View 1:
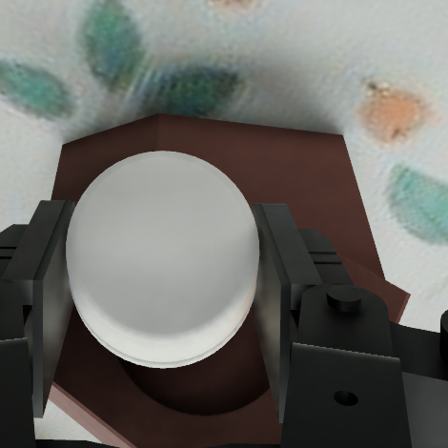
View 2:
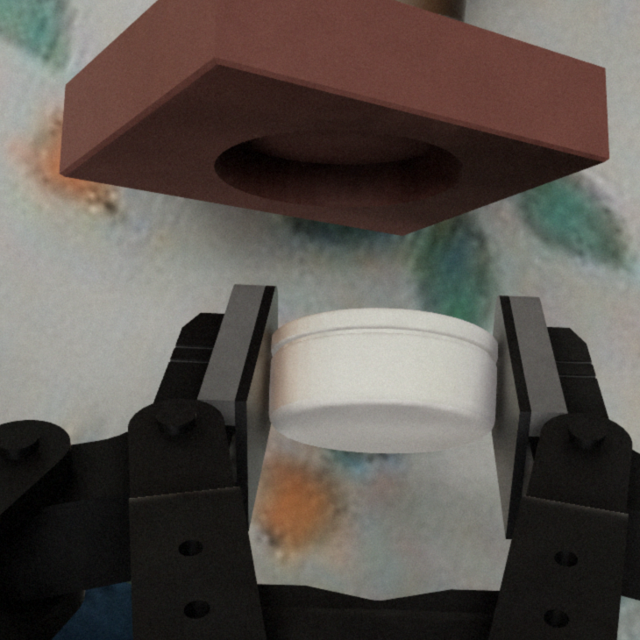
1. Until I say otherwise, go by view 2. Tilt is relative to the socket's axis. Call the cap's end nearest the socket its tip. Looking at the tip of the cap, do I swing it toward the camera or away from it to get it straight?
Toward
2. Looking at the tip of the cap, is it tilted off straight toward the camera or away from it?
Away
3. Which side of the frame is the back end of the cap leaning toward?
Left
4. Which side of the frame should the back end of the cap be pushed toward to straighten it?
Right
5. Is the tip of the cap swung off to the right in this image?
Yes.
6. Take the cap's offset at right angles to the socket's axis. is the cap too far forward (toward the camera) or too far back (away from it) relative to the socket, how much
too far forward, 3.7 mm
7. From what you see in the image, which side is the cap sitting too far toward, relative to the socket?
The right
